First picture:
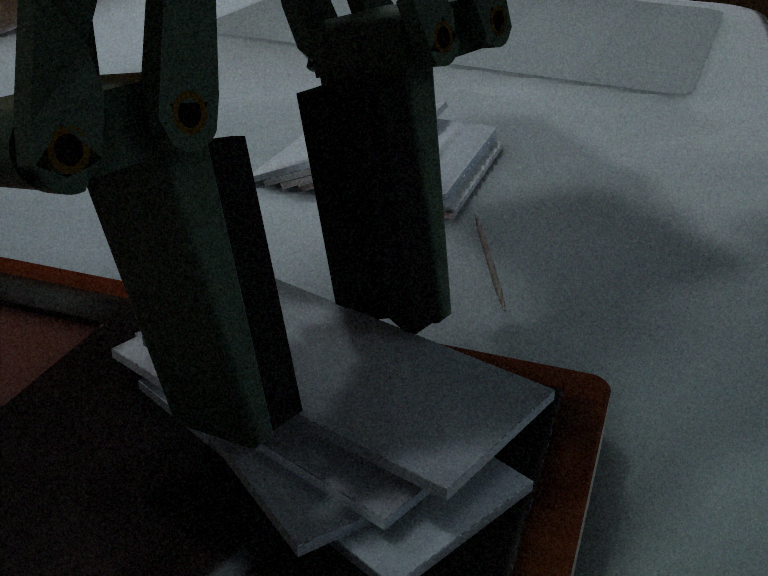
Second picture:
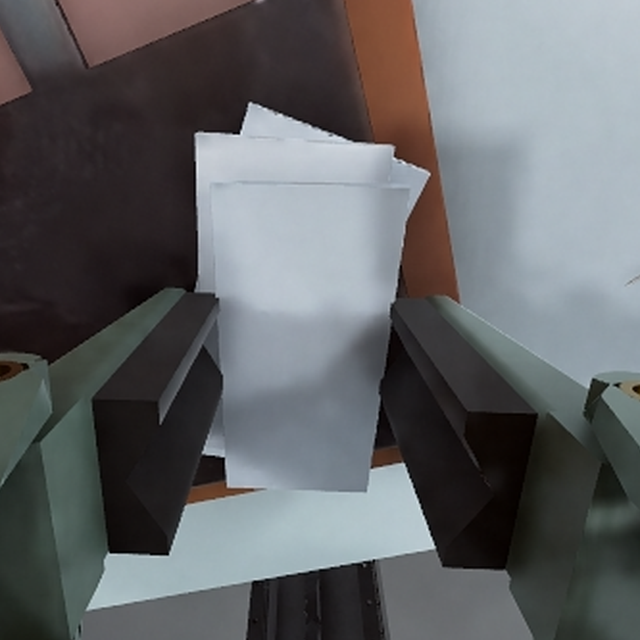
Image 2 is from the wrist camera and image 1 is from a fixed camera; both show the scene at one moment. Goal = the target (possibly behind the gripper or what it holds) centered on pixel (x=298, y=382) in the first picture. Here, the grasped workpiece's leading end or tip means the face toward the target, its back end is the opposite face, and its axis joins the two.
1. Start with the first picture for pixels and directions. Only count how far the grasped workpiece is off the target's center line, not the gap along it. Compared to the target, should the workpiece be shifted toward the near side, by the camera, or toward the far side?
Toward the far side, 1.0 mm.

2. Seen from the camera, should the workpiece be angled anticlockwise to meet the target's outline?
No

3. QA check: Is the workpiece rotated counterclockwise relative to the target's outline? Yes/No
Yes

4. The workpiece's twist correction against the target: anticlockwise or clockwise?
The twist correction is clockwise.

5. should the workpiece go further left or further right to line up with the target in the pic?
further left

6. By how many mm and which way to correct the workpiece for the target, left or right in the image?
7.9 mm left

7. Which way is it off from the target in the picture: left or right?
Right
